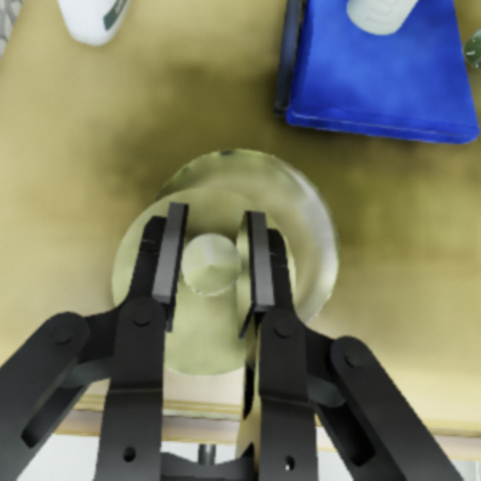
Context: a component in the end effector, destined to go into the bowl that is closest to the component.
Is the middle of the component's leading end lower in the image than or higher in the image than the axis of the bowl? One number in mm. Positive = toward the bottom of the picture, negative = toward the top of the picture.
18
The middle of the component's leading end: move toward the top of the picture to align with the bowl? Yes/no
yes
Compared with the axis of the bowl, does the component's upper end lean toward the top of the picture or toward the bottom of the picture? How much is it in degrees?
down, 1°
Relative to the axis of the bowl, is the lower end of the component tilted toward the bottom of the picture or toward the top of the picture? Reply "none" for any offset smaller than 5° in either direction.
none
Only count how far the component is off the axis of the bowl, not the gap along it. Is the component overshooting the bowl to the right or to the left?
left
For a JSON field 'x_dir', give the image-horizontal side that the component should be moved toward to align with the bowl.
right
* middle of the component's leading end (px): (206, 274)
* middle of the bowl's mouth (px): (243, 238)
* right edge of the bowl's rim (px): (331, 241)
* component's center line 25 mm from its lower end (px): (210, 264)
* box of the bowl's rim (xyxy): [151, 155, 331, 337]
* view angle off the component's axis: 8°
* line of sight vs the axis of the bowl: 17°
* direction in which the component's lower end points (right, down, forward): [-0.11, 0.37, 0.92]
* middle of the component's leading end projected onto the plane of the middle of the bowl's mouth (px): (204, 277)
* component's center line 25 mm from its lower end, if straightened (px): (213, 264)
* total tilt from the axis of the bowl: 2°
